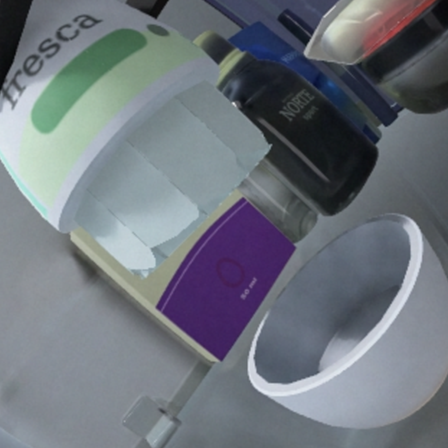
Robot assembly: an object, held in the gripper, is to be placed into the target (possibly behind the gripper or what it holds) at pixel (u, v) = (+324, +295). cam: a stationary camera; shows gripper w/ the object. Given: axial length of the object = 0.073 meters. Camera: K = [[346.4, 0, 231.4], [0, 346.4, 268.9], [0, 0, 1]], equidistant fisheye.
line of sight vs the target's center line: 65°
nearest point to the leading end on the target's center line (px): [217, 196]
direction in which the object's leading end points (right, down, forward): [0.71, 0.67, 0.23]
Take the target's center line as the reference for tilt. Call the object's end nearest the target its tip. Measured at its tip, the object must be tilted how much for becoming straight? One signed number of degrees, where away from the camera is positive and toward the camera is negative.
-2°
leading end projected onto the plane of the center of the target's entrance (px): [300, 297]
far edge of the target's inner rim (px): [298, 273]
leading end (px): [204, 210]
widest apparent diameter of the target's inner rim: 206 px
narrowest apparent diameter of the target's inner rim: 92 px
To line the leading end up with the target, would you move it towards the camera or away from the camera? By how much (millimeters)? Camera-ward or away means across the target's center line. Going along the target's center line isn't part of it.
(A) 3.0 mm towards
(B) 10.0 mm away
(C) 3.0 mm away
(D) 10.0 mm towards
D
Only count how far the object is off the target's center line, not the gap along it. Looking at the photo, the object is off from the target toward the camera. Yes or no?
No
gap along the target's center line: 33.5 mm
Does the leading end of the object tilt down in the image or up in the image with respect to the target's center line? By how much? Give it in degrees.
down, 2°
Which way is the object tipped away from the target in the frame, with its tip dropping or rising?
dropping
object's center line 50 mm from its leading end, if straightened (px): [62, 88]
